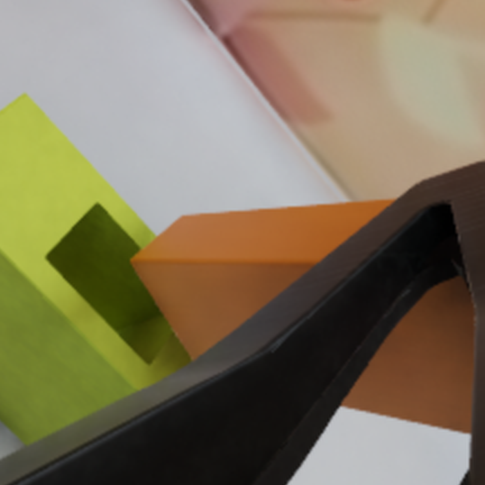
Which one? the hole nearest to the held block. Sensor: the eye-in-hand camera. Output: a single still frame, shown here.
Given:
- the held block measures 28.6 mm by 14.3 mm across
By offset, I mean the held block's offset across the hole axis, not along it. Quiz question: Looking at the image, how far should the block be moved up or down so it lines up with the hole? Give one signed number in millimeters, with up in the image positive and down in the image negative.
+7.5 mm
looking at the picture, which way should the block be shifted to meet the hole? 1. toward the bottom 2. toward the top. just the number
2
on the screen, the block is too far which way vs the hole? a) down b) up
a
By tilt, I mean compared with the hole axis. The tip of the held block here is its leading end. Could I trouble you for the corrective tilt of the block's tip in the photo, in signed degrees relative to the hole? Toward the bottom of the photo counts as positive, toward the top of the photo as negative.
+12°
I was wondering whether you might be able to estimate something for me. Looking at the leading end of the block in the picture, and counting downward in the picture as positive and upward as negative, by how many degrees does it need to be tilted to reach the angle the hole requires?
+12°
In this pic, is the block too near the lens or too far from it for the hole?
Too far
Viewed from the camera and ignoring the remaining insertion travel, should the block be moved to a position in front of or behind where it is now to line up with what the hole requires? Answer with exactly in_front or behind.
in_front
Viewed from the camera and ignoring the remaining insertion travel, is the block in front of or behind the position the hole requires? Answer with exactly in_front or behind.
behind
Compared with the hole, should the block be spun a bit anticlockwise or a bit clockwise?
anticlockwise
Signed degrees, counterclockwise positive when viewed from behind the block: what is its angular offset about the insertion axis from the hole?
-7
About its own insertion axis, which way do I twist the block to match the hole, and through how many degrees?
Counterclockwise, through 7 degrees.
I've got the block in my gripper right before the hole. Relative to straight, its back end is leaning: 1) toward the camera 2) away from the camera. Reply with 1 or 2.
1
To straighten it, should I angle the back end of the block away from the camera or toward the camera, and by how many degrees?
Away from the camera, 9 degrees
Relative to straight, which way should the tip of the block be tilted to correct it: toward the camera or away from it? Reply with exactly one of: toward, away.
toward
